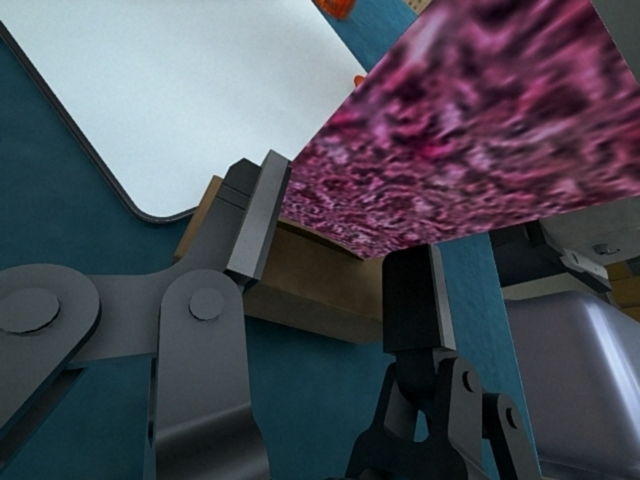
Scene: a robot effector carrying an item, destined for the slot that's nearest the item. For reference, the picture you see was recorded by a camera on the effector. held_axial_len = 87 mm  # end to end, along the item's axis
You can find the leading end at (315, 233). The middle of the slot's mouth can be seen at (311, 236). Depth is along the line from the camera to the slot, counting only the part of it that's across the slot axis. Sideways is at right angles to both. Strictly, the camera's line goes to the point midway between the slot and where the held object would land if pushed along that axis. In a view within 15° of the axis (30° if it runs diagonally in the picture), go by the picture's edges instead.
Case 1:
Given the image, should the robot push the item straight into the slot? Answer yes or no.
No. Swing the item's rear end 8° up in the image and 8° away from the camera, pivoting on its leading end. Then guide it straight in.
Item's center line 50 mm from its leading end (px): (410, 188)
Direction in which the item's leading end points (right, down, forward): [-0.49, 0.20, 0.85]
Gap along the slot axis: 0.34 cm
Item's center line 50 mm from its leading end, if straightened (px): (406, 155)
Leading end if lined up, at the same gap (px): (315, 233)
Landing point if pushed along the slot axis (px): (312, 236)
